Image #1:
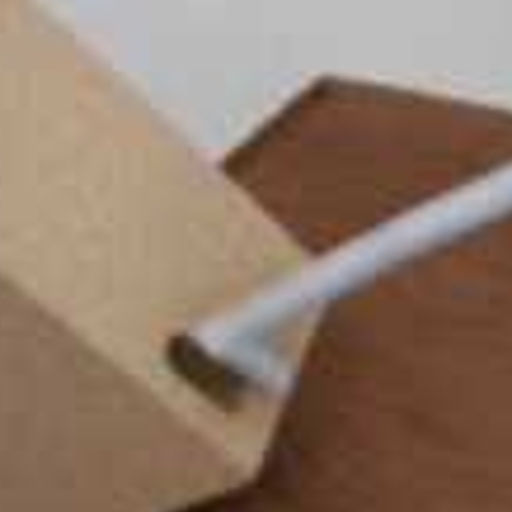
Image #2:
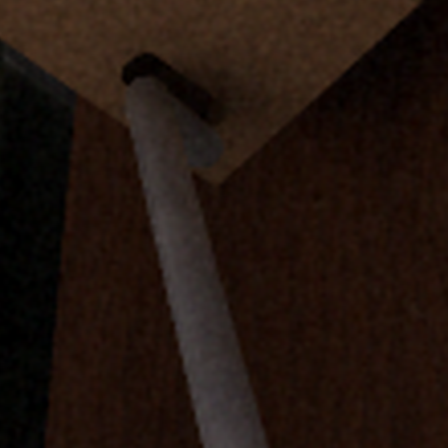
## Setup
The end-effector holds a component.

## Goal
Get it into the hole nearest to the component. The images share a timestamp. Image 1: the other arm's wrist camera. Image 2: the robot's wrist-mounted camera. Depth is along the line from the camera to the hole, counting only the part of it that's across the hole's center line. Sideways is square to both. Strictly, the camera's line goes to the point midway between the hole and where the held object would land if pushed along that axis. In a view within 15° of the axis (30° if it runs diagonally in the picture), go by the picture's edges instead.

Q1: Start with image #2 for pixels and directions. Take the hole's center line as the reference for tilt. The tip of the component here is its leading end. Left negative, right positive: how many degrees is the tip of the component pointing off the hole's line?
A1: -9°
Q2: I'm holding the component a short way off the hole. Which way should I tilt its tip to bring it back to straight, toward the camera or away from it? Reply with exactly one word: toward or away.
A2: toward
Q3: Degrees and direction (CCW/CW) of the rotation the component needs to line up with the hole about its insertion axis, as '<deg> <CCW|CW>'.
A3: 5 CCW
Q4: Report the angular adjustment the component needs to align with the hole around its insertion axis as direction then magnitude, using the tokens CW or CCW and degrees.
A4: CCW 5
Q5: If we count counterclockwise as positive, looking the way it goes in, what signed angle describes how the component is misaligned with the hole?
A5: -5°
